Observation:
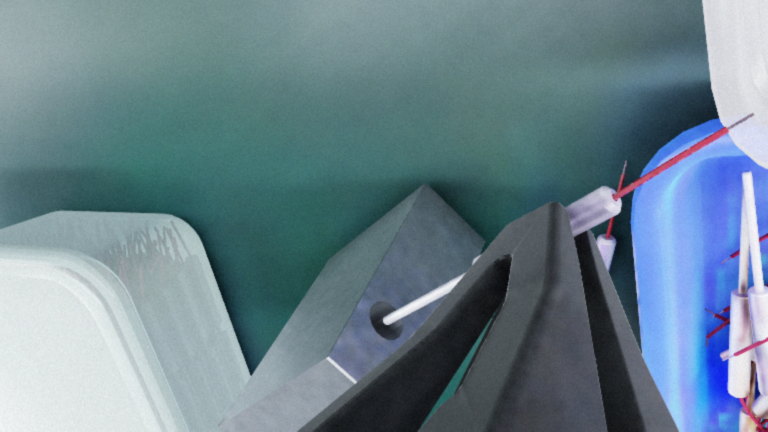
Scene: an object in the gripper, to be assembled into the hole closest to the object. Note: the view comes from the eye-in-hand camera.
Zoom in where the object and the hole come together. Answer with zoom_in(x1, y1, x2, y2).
zoom_in(280, 180, 500, 400)
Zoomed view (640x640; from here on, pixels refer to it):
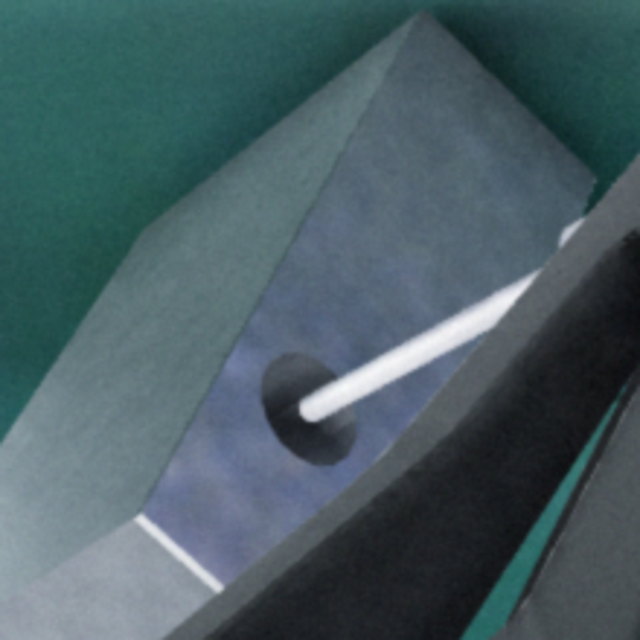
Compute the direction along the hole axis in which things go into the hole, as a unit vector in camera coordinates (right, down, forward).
[-0.62, 0.49, 0.62]
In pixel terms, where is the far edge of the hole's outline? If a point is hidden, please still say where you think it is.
[344, 386]
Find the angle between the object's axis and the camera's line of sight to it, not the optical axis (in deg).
42°
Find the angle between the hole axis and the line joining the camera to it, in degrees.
47°
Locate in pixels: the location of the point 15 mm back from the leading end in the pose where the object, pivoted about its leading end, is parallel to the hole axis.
[416, 342]
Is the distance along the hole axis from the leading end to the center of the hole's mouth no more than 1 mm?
No
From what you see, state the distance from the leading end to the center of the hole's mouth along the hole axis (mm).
8.5 mm
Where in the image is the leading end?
[307, 411]
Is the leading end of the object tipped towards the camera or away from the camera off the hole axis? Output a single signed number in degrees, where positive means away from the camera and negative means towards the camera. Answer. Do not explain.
5
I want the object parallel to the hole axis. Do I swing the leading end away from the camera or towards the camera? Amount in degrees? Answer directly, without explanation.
Towards, 5°
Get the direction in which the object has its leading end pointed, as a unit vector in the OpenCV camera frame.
[-0.59, 0.43, 0.69]
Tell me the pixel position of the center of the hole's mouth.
[309, 408]
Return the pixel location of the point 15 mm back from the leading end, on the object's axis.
[411, 354]
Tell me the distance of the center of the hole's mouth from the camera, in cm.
19.0 cm
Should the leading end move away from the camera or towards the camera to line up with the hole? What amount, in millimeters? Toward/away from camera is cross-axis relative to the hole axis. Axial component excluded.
Away, 9.5 mm
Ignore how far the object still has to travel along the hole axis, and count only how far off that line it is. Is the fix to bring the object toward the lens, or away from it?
Away from the lens, 9.5 mm.
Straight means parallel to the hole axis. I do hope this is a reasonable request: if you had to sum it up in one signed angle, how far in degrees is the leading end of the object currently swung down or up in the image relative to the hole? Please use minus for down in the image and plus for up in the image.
+2°
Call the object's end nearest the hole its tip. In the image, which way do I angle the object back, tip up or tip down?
Tip down
